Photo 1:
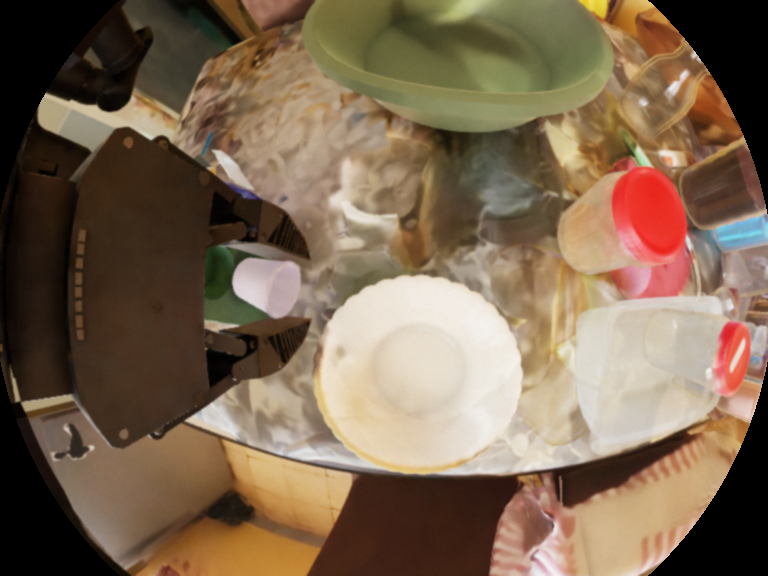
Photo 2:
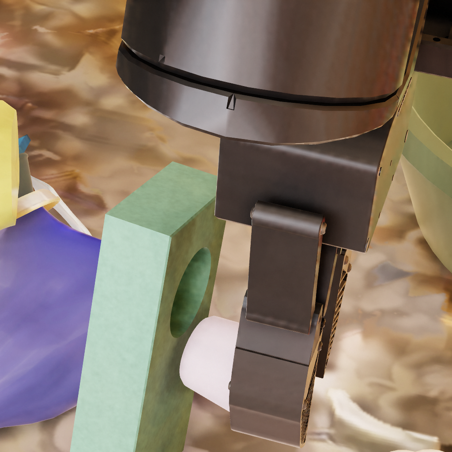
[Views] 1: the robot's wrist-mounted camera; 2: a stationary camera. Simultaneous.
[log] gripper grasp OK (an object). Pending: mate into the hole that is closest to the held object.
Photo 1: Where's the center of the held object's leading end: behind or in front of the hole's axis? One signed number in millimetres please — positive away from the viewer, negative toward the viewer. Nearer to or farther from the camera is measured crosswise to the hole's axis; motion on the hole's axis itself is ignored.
+26.2
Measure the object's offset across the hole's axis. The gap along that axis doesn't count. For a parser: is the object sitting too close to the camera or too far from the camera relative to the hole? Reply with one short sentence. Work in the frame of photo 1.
It is too far from the camera.
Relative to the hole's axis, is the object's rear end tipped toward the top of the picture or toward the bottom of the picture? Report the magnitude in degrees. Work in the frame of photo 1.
down, 5°
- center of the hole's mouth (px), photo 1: (216,272)
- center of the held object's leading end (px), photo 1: (245,277)
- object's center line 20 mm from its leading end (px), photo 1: (265,284)
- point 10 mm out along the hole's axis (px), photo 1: (225,274)
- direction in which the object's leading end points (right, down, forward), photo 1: [-0.95, -0.26, 0.19]
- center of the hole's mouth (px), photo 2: (190,292)
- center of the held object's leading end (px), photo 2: (196,349)
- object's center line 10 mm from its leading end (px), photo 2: (218,358)
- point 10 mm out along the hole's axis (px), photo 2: (214,300)
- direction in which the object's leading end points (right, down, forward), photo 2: [-0.87, -0.34, 0.34]
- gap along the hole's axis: 5.4 mm
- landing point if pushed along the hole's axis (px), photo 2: (184,344)
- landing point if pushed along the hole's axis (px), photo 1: (240,276)
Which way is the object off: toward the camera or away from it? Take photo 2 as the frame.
Away from the camera, 16.5 mm.
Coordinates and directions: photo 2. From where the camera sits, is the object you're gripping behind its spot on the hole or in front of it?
Behind
